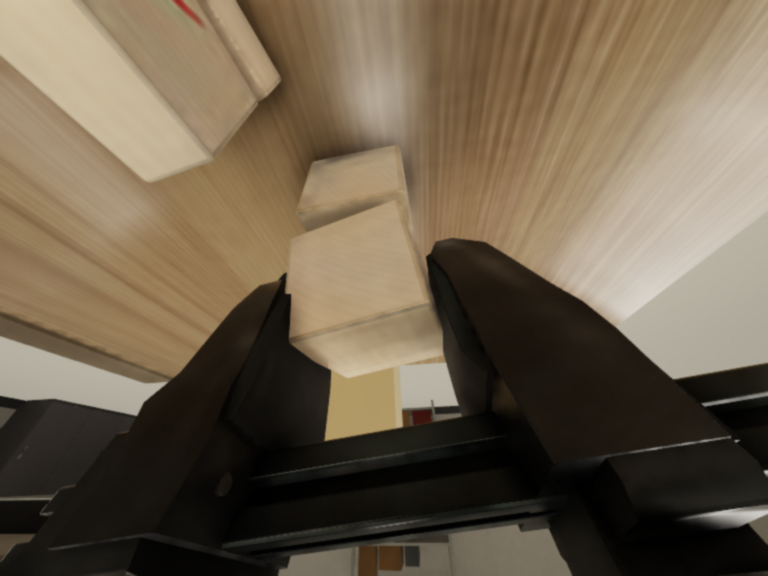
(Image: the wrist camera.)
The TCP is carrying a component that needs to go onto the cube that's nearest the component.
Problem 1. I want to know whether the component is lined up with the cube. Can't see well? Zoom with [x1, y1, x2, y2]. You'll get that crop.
[250, 130, 490, 370]
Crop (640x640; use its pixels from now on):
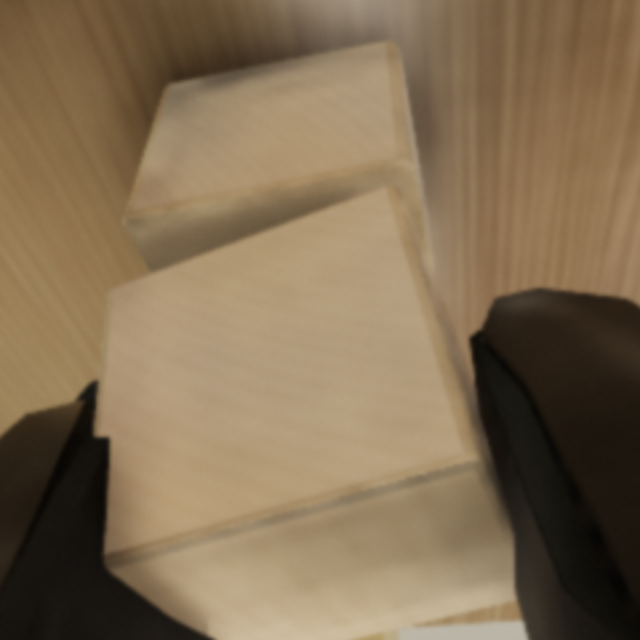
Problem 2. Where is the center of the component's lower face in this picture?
[308, 333]
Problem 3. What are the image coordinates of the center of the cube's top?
[301, 301]
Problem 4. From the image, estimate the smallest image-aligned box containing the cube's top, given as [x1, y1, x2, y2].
[114, 159, 449, 400]
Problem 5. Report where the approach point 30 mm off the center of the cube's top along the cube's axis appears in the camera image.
[290, 530]
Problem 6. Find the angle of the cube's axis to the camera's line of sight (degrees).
42°
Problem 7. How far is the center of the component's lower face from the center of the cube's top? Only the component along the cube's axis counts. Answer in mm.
5.4 mm
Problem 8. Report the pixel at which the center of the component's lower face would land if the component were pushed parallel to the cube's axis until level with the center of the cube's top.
[309, 301]
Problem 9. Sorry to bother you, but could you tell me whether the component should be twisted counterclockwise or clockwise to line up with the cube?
Clockwise
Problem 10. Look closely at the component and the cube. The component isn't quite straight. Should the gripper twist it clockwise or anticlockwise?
clockwise
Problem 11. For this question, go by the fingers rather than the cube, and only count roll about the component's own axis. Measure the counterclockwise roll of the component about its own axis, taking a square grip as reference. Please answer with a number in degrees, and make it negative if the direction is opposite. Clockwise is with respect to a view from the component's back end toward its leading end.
9
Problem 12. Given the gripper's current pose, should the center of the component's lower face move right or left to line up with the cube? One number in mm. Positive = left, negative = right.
0.9
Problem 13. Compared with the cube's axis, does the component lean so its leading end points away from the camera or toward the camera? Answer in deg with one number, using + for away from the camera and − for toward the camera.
-1
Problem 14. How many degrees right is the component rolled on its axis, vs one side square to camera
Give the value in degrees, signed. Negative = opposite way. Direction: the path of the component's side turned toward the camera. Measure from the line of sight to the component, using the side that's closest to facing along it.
-19
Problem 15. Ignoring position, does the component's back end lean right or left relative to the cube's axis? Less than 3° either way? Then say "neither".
right
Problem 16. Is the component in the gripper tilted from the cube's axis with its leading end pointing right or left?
left
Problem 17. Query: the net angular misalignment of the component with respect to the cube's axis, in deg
6°
